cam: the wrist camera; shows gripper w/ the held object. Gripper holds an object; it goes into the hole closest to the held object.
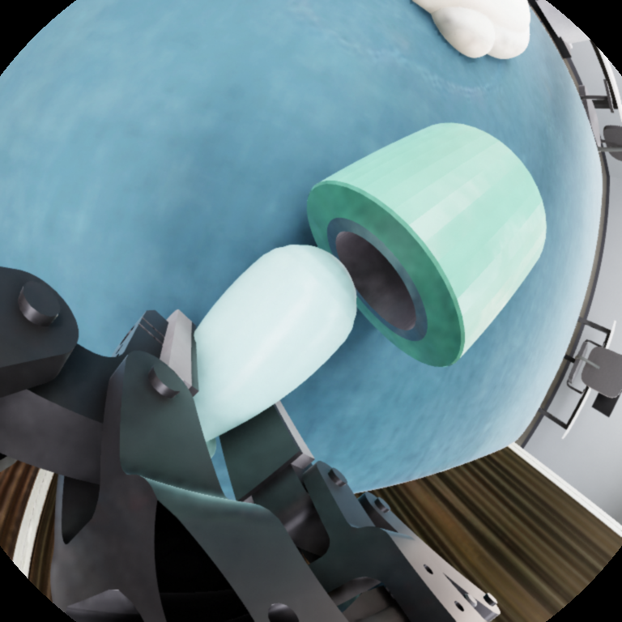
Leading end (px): (339, 263)
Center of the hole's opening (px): (373, 283)
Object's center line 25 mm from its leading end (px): (273, 328)
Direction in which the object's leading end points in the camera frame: [0.71, -0.70, 0.09]
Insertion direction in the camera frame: [0.79, -0.61, 0.12]
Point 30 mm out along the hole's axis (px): (287, 350)
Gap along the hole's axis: 4.4 mm
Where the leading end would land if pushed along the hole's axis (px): (351, 254)
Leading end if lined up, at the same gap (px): (361, 292)

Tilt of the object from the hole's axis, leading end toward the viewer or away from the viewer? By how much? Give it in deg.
1.3 degrees toward

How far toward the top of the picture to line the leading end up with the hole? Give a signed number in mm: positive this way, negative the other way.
-10.0

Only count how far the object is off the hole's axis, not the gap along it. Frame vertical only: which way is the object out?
Toward the top

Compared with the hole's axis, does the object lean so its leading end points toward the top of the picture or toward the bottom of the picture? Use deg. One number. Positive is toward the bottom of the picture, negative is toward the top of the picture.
-7.1

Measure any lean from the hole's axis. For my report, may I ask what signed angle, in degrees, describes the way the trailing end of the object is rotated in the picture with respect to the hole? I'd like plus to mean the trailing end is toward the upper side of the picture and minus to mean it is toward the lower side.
-7.1°
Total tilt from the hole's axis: 7.2 degrees
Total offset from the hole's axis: 10.0 mm
